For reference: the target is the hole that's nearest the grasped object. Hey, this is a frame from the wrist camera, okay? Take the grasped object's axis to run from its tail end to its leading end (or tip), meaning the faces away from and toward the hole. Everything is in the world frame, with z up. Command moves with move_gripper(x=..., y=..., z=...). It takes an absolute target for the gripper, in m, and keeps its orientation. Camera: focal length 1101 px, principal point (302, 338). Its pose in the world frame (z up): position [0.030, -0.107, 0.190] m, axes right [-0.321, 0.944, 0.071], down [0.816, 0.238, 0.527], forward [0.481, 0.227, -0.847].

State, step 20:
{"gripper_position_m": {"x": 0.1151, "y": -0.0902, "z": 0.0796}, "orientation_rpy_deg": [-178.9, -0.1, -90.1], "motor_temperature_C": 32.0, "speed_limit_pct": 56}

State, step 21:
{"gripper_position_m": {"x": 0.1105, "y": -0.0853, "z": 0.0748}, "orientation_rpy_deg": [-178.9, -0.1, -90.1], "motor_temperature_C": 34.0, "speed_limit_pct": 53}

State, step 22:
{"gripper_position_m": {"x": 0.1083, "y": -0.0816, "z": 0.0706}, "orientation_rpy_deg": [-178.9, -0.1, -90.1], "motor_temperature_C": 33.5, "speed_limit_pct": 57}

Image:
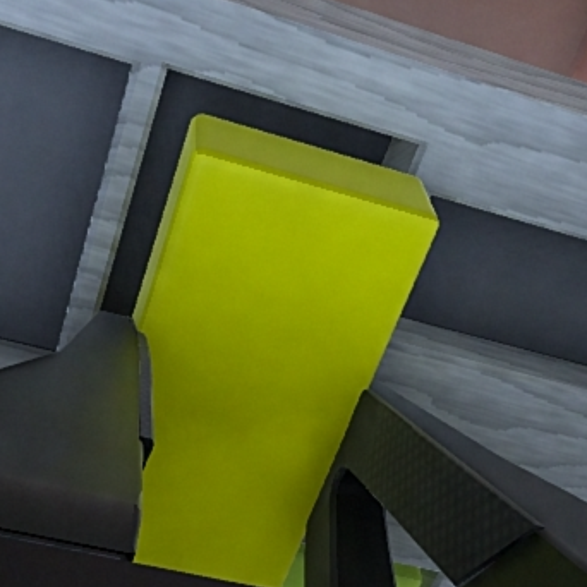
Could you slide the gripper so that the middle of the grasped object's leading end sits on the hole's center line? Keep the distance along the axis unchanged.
move_gripper(x=0.1070, y=-0.0841, z=0.0706)
